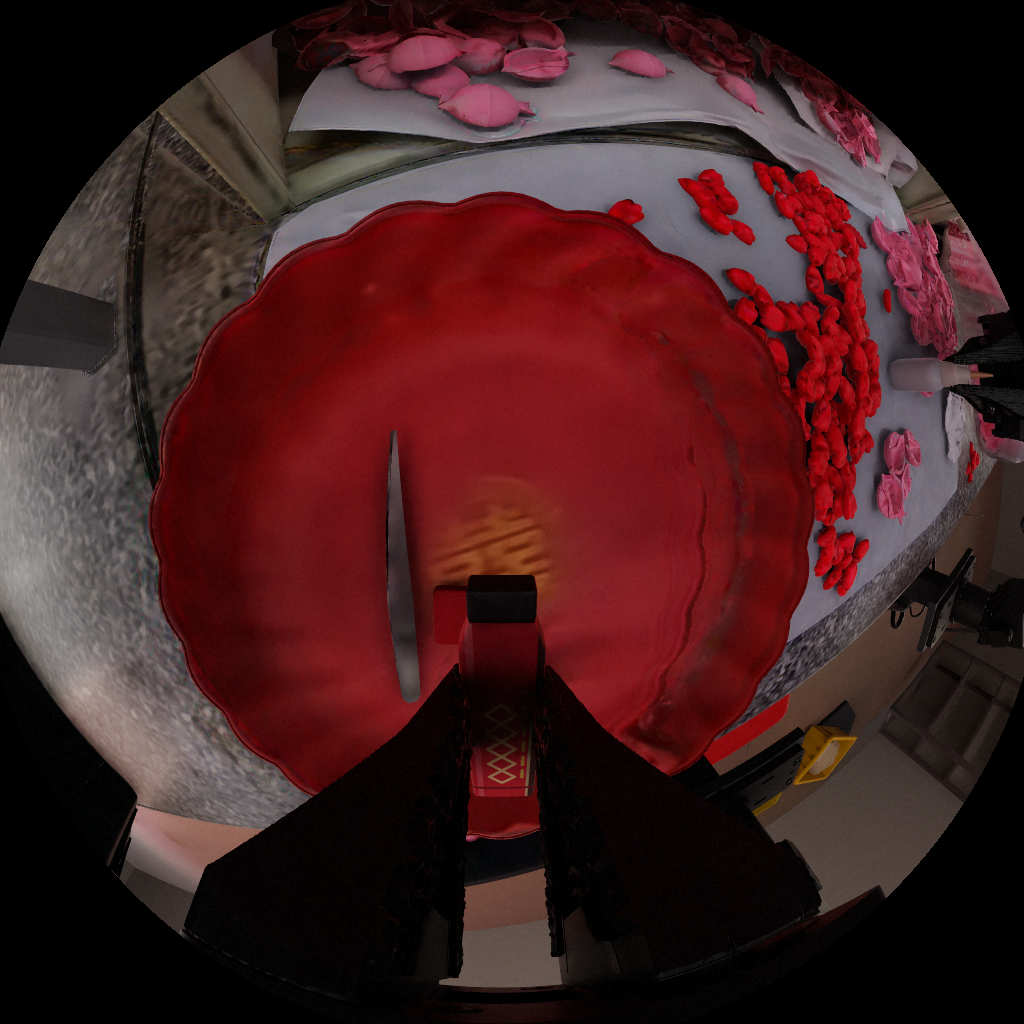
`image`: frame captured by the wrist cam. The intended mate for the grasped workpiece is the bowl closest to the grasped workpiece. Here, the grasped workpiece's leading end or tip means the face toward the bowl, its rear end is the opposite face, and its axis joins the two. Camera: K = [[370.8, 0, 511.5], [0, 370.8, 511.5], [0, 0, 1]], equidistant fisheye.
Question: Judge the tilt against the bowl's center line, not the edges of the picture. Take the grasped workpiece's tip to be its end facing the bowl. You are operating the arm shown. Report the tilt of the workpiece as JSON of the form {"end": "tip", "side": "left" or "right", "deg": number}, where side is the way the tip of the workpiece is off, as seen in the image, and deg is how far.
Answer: {"end": "tip", "side": "right", "deg": 6}
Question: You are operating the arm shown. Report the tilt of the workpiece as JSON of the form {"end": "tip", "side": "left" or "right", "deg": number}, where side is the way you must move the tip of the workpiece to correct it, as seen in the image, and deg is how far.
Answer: {"end": "tip", "side": "left", "deg": 6}
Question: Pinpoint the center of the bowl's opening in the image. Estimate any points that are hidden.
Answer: (505, 620)
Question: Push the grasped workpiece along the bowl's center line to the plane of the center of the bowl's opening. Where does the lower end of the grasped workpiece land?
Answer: (495, 656)
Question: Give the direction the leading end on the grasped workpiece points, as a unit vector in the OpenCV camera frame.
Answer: [-0.02, -0.30, 0.95]
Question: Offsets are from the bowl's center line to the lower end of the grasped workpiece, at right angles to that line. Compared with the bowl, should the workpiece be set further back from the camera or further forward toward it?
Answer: Further forward
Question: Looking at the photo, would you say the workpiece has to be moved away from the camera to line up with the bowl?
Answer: No
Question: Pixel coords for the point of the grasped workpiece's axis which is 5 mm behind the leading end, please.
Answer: (502, 715)
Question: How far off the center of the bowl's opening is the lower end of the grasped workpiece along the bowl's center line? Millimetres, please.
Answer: 21.6 mm
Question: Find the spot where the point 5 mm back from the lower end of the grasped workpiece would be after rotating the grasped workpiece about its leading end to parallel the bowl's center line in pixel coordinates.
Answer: (504, 714)
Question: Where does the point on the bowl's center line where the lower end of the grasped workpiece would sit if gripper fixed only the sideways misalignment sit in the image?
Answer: (515, 661)
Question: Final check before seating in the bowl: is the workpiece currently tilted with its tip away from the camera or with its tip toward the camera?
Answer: It is tilted with its tip 6° toward the camera.
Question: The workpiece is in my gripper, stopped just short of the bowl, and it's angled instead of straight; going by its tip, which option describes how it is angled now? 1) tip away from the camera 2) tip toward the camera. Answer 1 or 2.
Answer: 2
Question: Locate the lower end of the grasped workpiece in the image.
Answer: (502, 701)
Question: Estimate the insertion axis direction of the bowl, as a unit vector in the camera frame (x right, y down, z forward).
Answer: [-0.12, -0.19, 0.97]
